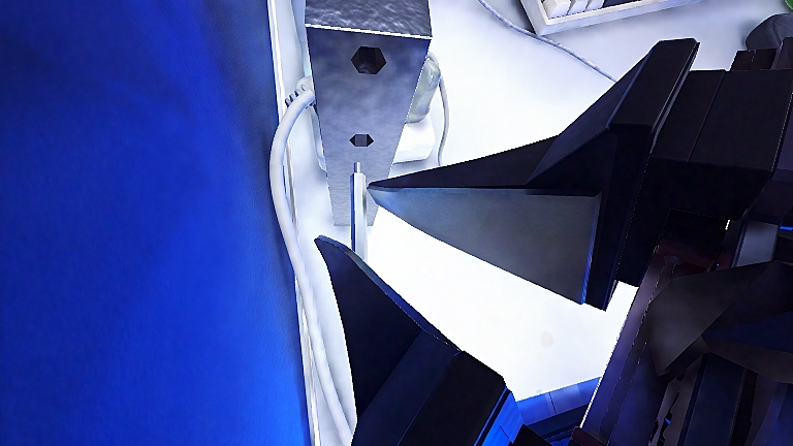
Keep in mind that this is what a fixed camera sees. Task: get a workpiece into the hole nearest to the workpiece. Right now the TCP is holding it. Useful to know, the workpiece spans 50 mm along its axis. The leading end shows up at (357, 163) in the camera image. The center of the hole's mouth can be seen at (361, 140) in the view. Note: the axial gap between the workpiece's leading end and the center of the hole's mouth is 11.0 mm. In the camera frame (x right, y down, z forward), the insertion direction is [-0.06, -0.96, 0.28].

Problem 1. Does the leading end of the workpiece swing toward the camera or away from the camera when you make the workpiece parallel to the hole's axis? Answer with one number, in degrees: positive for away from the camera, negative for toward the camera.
-1
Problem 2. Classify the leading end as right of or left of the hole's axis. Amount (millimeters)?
Left, 1.7 mm
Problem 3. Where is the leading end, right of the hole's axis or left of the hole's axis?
Left
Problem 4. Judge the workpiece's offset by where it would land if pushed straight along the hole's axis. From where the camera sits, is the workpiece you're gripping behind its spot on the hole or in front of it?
In front
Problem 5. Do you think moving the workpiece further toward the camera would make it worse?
Yes
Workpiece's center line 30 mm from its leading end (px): (359, 242)
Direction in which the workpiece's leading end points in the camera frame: [-0.06, -0.95, 0.30]
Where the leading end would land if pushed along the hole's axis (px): (357, 137)
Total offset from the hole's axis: 2.8 mm
